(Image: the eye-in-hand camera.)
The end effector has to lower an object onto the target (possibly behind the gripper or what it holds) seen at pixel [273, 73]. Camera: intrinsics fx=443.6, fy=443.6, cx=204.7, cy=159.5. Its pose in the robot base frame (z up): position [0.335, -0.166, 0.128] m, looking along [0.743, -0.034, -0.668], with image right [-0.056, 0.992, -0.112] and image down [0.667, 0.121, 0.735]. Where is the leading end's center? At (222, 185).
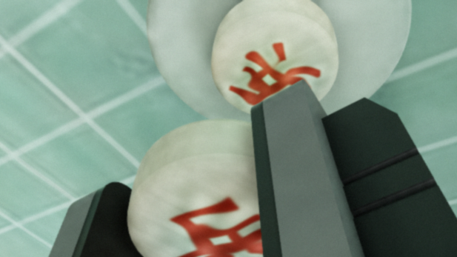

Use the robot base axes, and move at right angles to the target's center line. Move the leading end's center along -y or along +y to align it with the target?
+y

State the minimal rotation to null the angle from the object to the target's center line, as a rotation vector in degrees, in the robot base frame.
[3, 9, 0]

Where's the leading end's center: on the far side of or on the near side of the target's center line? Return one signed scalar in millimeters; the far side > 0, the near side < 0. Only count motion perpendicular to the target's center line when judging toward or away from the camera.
-2

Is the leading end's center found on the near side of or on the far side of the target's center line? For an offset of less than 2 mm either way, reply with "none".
Near side

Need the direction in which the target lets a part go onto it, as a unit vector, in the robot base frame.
[0.00, 0.00, -1.00]

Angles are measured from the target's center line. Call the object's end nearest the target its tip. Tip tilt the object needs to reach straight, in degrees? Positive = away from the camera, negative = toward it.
-9°

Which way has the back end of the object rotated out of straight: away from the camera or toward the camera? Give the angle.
Toward the camera, 9°

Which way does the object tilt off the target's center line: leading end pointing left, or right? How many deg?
Left, 4 deg

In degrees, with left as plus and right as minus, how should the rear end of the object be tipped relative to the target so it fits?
+4°
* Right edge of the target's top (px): (338, 76)
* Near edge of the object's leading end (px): (222, 113)
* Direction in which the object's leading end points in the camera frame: [0.04, -0.63, 0.78]

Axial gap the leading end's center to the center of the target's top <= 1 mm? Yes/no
No
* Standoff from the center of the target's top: 31 mm
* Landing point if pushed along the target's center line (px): (235, 61)
